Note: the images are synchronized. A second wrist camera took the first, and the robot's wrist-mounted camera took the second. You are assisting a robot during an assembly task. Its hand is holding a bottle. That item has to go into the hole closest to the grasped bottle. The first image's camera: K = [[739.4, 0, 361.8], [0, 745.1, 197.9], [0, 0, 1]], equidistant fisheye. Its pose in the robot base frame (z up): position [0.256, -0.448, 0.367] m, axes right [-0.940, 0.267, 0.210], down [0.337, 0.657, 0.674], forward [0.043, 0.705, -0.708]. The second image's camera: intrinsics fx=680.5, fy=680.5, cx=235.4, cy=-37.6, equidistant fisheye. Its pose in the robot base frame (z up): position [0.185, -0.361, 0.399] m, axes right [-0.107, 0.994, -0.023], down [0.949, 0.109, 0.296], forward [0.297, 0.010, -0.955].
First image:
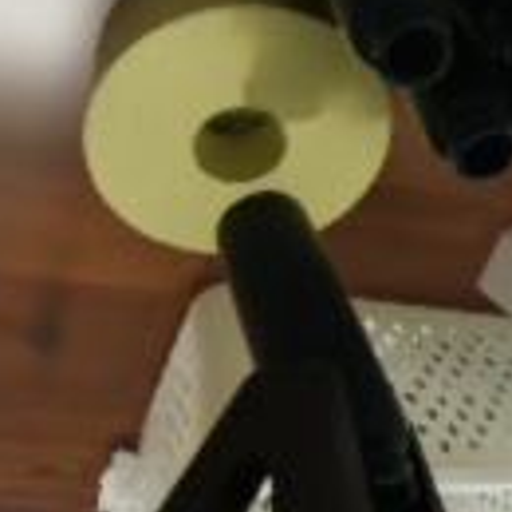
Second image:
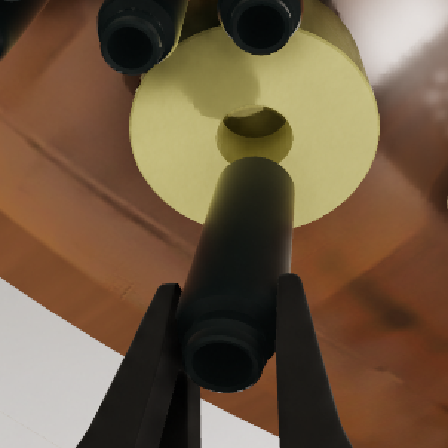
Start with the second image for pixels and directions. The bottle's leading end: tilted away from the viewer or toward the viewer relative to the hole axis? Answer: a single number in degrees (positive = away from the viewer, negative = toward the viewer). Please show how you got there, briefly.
If it were straight, the bottle would be seen about 36° from end-on
It's seen about 27° from end-on
Its tail end leans 36 - 27 = 9° toward the viewer, so its leading end points away from the viewer
=> 9
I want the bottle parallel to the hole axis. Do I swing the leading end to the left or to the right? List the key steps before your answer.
Leading end at (255, 190)
50 mm back along its center line: (231, 316)
If it were straight, that would be at (255, 351)
The difference has a component of 23.4 px to the left
At about 5.76 px/mm, that's 23.4 / 5.76 = 4.1 mm
Its tail end leans asin(4.1 / 50) = 5° that way, so its leading end points to the right
=> Left
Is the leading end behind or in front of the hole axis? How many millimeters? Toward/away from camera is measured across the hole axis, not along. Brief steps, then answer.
The second image: leading end at (255, 190), hole at (254, 138)
The first image: leading end at (261, 229), hole at (240, 146)
Let g be the gap along the axis, d the offset away from the second image's camera, and s the offset to the right in the second image
s ≈ 0.2 mm
In the second image it looks 12.5 mm out along the axis: 0.53 g + 0.85 d = 12.5
In the first image it looks 1.9 mm across the axis (right is positive): -0.92 d + 0.39 s = 1.9
Solving: g = 26.8 mm, d = -2.0 mm
=> In front, 2.0 mm
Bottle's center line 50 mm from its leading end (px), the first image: (341, 429)
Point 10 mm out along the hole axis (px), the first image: (244, 176)
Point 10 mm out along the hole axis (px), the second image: (254, 159)
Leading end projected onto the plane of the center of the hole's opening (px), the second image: (255, 132)
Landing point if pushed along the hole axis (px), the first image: (248, 143)
